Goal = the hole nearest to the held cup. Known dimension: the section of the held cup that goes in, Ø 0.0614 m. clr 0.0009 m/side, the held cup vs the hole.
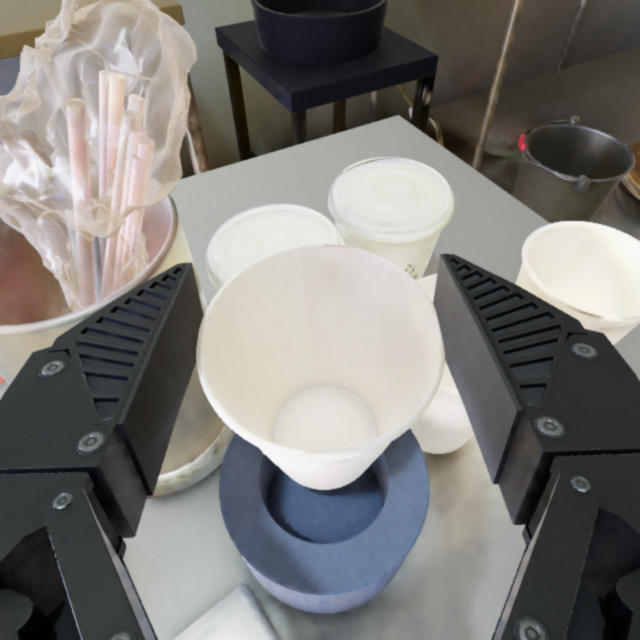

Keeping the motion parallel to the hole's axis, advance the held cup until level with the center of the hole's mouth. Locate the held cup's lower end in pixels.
(324, 440)

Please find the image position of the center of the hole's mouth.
(324, 473)

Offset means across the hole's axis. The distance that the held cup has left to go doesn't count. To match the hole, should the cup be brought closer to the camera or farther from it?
Closer

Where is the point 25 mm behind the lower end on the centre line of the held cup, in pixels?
(323, 418)

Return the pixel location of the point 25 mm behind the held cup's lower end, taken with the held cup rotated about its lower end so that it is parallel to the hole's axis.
(324, 413)

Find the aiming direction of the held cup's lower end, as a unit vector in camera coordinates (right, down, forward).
[0.02, 0.55, 0.84]

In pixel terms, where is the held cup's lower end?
(324, 436)

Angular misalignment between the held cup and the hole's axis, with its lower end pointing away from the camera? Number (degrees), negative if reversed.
6

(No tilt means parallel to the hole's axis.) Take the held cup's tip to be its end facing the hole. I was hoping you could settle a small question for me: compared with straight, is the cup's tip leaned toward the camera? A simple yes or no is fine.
No

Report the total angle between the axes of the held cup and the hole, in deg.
6
